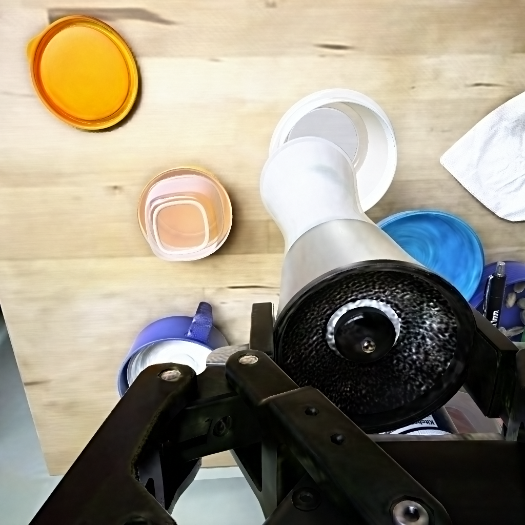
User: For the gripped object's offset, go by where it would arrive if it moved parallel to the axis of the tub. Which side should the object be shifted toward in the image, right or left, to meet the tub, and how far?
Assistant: Right, 26 mm
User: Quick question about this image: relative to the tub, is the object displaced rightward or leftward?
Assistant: It's displaced leftward.
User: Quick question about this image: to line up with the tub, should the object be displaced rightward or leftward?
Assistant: It should be displaced rightward.
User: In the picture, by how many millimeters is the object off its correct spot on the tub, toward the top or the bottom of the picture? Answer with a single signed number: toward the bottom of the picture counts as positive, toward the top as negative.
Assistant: +6 mm
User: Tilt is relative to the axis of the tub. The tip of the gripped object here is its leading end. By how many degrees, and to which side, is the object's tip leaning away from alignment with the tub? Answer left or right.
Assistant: 2 degrees, right
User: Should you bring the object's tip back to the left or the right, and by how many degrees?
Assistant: The left, 2°
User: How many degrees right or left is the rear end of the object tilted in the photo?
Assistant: 2° left.
